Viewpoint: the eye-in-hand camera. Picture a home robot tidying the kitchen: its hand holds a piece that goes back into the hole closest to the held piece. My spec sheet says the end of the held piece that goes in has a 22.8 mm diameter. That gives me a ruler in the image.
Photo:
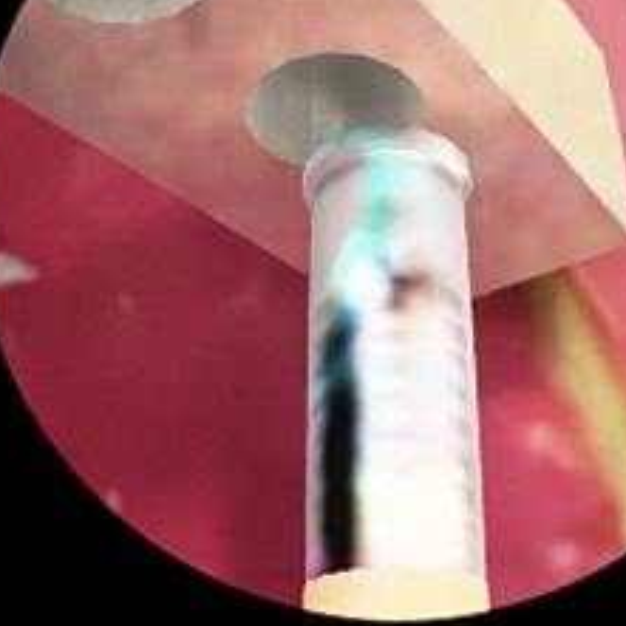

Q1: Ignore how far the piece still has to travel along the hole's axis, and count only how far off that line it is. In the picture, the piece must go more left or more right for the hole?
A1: More left
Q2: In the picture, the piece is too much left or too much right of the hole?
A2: Too much right
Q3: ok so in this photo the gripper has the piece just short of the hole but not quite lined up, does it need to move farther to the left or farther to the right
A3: farther to the left
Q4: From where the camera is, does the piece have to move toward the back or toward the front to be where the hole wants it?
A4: front
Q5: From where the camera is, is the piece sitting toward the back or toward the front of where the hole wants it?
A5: back
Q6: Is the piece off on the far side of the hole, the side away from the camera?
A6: Yes
